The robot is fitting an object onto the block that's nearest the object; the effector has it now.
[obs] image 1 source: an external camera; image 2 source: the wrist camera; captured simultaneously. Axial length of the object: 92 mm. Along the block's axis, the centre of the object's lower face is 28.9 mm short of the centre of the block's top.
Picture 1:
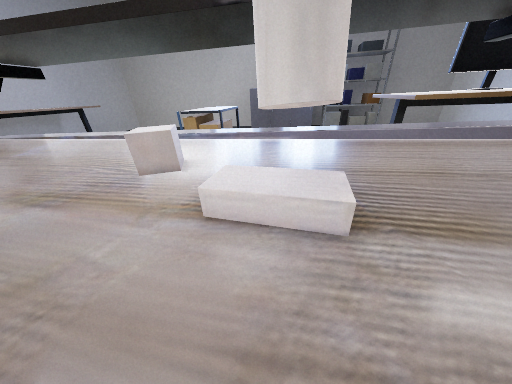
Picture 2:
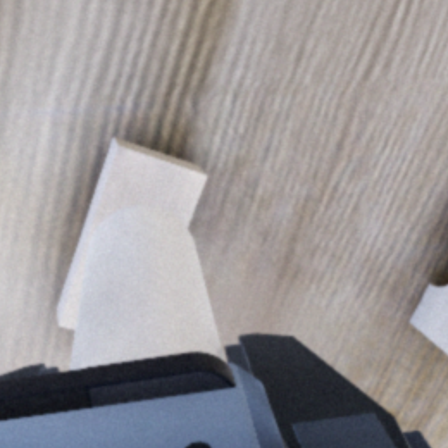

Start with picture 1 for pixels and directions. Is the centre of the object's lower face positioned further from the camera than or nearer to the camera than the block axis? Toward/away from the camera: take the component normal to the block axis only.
Further

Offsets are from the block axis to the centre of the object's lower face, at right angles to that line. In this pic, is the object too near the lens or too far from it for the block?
Too far

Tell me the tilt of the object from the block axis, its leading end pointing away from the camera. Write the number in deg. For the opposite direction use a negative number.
-6

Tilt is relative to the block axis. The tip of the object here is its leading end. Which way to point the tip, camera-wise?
Away from the camera.
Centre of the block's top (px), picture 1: x=274, y=178
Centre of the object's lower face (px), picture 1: x=298, y=105
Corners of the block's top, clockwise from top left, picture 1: x=196, y=187, x=225, y=164, x=344, y=170, x=357, y=202
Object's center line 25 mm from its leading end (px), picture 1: x=299, y=20
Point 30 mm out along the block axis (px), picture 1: x=275, y=103
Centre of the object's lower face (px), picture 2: x=141, y=258
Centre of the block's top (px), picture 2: x=130, y=254
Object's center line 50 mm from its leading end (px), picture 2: x=145, y=343
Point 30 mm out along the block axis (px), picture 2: x=142, y=290
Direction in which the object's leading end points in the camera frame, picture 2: [0.00, -0.48, 0.88]
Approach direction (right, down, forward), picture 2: [-0.11, -0.47, 0.88]
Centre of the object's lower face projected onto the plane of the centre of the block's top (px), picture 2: x=129, y=227
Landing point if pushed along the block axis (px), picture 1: x=294, y=177
